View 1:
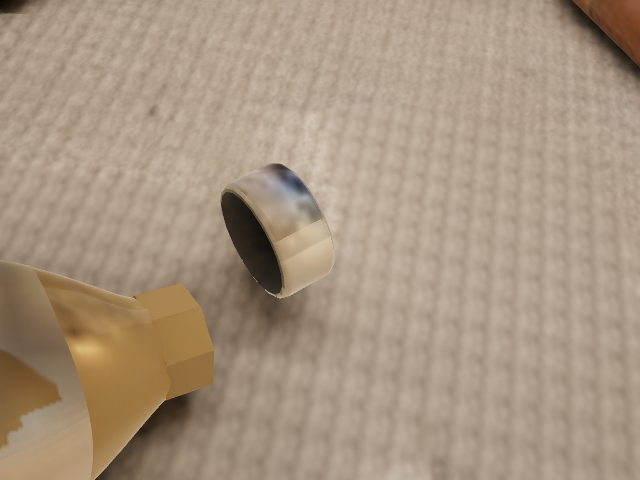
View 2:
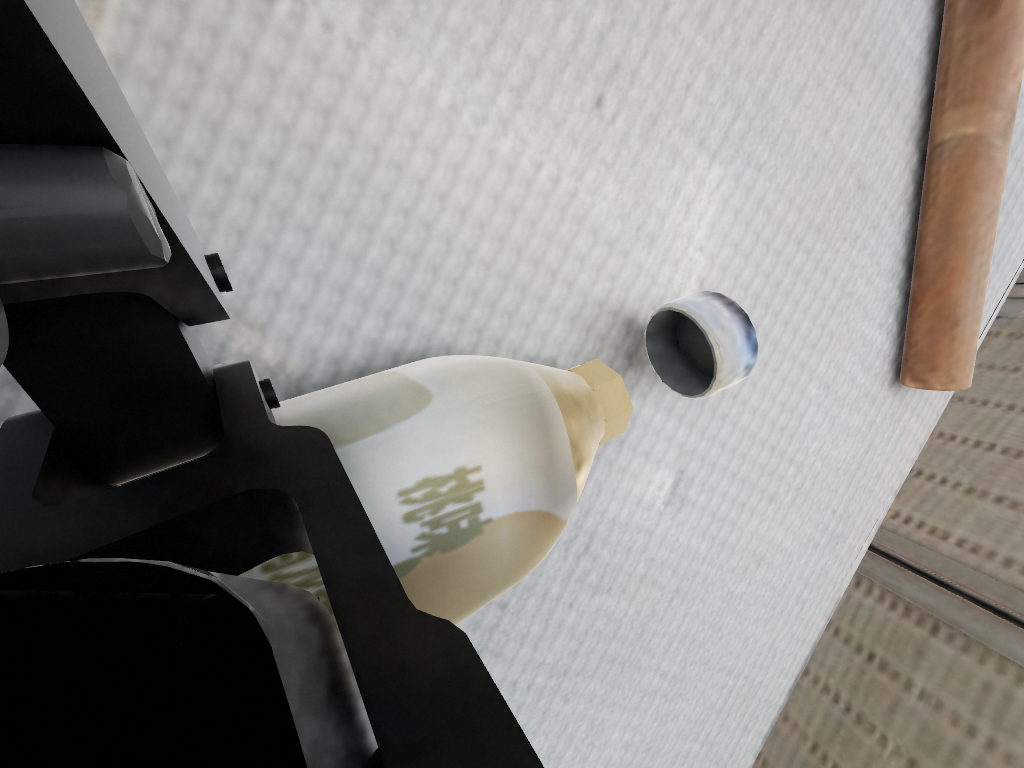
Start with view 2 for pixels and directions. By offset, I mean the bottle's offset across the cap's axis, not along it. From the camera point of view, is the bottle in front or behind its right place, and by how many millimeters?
Behind, 15.4 mm
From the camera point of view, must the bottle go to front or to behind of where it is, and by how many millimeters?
To front, 15.4 mm
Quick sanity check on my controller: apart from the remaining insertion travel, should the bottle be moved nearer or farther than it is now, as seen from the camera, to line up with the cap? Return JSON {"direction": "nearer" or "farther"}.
{"direction": "nearer"}
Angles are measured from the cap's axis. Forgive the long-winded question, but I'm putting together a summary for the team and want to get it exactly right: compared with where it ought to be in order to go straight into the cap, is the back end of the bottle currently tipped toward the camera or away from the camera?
Toward
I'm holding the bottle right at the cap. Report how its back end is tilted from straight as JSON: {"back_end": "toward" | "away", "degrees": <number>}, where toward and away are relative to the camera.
{"back_end": "toward", "degrees": 14.8}
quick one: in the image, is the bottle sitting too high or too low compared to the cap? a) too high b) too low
b
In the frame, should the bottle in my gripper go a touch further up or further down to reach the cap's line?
up
